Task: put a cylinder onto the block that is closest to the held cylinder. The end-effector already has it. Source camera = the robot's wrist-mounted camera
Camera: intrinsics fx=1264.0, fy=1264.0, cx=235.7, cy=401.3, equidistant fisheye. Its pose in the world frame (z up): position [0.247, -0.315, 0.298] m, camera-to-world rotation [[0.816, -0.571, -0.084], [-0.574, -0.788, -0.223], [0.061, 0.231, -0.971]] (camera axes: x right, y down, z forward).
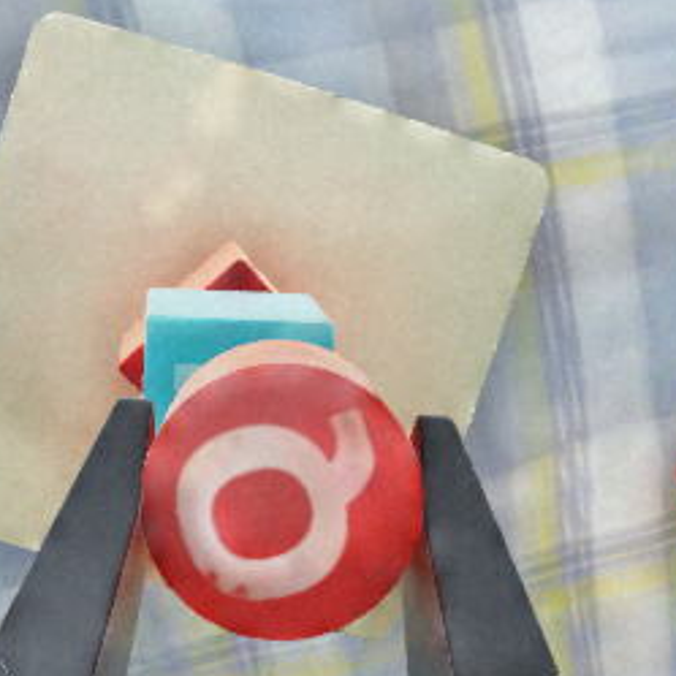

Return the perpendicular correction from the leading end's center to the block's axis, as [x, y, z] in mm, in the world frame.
[-4.0, 0.1, 0.0]

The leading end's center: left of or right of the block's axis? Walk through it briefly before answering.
Leading end at (278, 458), block at (236, 413)
Gap along the axis ≈ 32.8 mm
Pushed straight on, it lands at (258, 399)
Its miss has a component of 21.6 px right
Scale that way ≈ 6.52 px/mm
Offset = 21.6 / 6.52 = 3.3 mm
Final answer: Right

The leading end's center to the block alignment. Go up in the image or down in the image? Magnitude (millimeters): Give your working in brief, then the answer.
Leading end at (278, 458), block at (236, 413)
Gap along the axis ≈ 32.8 mm
Pushed straight on, it lands at (258, 399)
Its miss has a component of 13.9 px up in the image
Scale that way ≈ 6.36 px/mm
Offset = 13.9 / 6.36 = 2.2 mm
Final answer: 2.2 mm down

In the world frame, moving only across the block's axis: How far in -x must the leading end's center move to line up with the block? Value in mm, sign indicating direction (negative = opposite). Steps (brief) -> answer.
Move right ≈ -3.3 mm, along [0.82, -0.58, 0.00]
Move down in the image ≈ 2.2 mm, along [-0.58, -0.82, 0.00]
x: -3.3 × 0.82 + 2.2 × -0.58 = -4.0 mm
Final answer: 4.0

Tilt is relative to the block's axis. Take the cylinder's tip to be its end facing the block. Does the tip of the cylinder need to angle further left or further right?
Further left

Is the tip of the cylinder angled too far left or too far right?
Too far right

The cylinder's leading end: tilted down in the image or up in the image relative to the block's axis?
Down

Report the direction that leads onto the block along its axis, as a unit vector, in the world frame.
[0.00, 0.00, -1.00]
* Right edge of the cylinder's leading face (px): (397, 457)
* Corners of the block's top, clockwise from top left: (144, 314), (337, 322), (324, 507), (138, 501)
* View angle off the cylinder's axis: 11 degrees
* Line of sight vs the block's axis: 14 degrees
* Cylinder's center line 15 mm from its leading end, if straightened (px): (290, 493)
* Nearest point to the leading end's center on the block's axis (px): (252, 474)
